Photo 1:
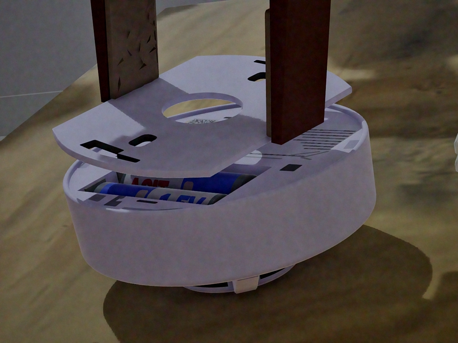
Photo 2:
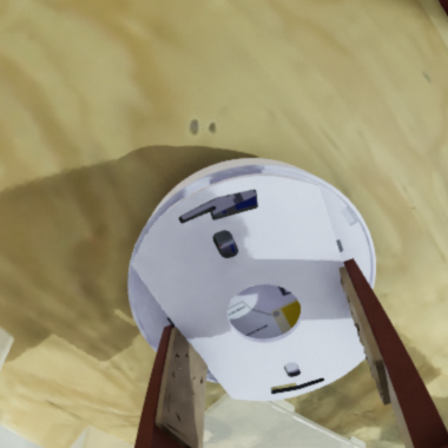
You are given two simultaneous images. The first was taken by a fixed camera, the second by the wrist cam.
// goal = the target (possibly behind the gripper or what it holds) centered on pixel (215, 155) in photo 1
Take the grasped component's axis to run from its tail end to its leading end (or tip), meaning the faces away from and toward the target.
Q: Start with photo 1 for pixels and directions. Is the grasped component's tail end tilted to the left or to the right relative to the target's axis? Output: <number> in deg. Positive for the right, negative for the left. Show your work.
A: Leading end at (204, 114)
10 mm back along its center line: (202, 84)
If it were straight, that would be at (198, 83)
The difference has a component of 4.0 px to the right
At about 3.25 px/mm, that's 4.0 / 3.25 = 1.2 mm
Its tail end leans asin(1.2 / 10) = 7° that way, so its leading end points to the left
So: +7
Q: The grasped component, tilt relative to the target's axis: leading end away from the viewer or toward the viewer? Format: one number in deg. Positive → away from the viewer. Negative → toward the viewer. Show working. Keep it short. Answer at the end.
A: Leading end at (204, 114)
10 mm back along its center line: (202, 84)
If it were straight, that would be at (198, 83)
The difference has a component of 0.9 px toward the viewer
At about 0.88 px/mm, that's 0.9 / 0.88 = 1.0 mm
Its tail end leans asin(1.0 / 10) = 6° that way, so its leading end points away from the viewer
So: +6
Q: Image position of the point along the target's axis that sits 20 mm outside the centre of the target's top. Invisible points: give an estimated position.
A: (203, 95)
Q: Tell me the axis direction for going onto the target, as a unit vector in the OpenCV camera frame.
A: [0.18, 0.93, 0.33]
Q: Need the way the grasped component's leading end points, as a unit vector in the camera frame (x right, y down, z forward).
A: [0.05, 0.91, 0.42]
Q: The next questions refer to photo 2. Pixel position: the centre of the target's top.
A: (257, 293)
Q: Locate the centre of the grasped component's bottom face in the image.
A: (263, 312)
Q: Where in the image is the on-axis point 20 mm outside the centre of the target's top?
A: (266, 325)
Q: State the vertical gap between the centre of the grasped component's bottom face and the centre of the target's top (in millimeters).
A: 13.9 mm
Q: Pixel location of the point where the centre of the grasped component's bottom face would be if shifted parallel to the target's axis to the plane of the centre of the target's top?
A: (257, 292)
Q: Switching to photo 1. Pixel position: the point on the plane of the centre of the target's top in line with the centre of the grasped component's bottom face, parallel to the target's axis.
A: (213, 155)
